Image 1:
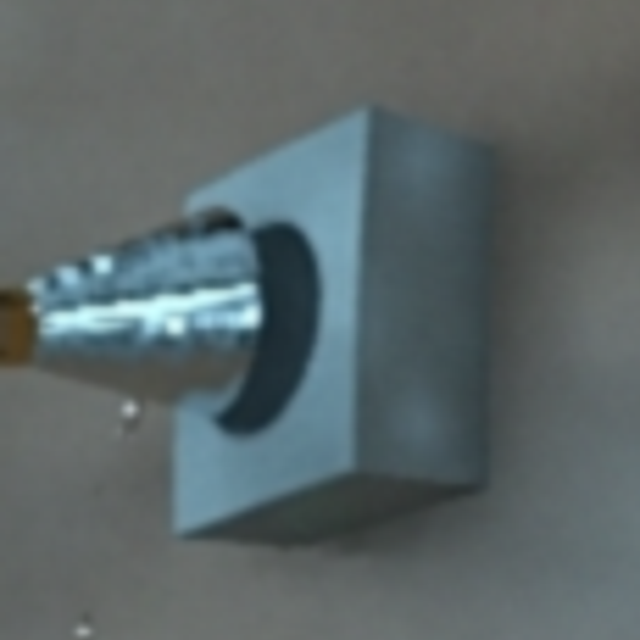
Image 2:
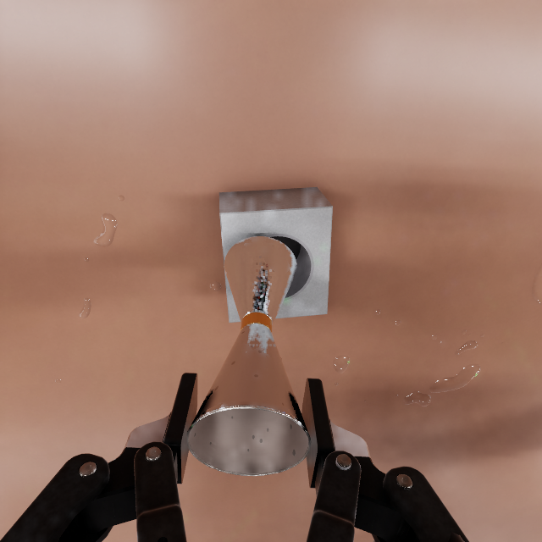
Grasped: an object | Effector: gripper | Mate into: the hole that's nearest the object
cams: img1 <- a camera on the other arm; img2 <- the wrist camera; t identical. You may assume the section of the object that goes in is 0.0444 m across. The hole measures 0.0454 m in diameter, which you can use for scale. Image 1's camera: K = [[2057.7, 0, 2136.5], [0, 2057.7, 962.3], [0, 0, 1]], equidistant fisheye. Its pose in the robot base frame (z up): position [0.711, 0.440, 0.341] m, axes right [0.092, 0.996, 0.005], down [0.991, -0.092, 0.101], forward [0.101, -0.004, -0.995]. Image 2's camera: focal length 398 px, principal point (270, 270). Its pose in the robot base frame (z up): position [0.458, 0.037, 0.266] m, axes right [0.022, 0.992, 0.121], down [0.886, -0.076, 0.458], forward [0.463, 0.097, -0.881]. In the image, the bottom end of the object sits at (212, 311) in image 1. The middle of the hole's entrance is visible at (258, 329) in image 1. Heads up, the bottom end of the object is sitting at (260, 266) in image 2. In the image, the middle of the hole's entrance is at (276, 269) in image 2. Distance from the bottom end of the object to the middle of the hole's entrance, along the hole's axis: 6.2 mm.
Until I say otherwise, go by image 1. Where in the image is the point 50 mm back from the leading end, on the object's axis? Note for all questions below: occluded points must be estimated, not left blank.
(23, 325)
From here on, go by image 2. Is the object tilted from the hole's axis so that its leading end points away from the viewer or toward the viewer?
toward
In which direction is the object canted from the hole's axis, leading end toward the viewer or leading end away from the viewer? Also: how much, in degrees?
toward, 7°
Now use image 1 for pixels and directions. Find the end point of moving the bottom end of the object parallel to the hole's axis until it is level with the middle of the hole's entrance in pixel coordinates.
(232, 314)
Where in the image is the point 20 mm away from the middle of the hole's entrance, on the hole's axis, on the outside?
(191, 316)
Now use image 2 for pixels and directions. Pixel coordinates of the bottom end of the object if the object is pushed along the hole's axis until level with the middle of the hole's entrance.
(259, 262)
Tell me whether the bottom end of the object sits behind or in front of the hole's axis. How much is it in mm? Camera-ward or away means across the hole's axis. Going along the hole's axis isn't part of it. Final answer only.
in front, 7.7 mm
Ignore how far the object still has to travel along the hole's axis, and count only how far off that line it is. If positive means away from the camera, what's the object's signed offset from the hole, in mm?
-7.7 mm
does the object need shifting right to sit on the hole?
yes
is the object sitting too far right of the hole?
no
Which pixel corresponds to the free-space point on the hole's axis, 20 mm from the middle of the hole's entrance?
(280, 284)
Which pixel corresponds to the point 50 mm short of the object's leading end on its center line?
(256, 323)
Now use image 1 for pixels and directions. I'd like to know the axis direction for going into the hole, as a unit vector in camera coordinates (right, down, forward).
[-0.01, -0.10, 0.99]
